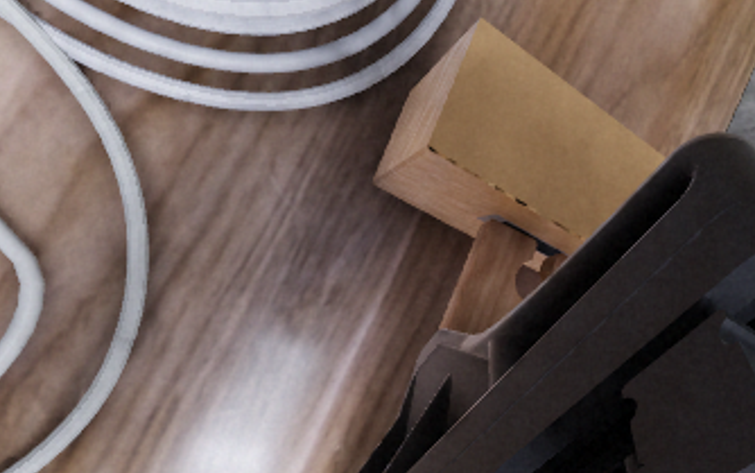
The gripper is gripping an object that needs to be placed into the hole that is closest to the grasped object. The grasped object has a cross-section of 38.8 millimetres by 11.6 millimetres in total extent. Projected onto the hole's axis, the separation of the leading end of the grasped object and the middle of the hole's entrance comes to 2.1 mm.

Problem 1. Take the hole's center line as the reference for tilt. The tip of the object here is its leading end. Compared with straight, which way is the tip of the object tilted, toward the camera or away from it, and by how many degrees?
Away from the camera, 2°
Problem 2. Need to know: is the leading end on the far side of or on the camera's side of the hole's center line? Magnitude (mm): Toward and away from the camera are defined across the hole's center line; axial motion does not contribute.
Can't tell exactly from this view: somewhere between 17 mm to the camera's side and 4 mm to the camera's side. A closer look or another angle would help.
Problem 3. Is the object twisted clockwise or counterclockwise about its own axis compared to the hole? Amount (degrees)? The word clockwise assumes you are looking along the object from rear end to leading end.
counterclockwise, 8°
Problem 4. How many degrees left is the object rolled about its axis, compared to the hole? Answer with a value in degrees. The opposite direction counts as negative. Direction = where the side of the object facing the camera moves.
8
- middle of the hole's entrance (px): (549, 251)
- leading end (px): (542, 248)
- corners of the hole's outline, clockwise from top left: (490, 224), (507, 221), (606, 277), (585, 276)
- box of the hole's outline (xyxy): [490, 221, 606, 277]
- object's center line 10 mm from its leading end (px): (530, 278)
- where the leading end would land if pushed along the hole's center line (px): (544, 242)
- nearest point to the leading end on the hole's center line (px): (547, 257)
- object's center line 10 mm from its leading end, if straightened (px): (530, 278)
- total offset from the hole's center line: 9 mm
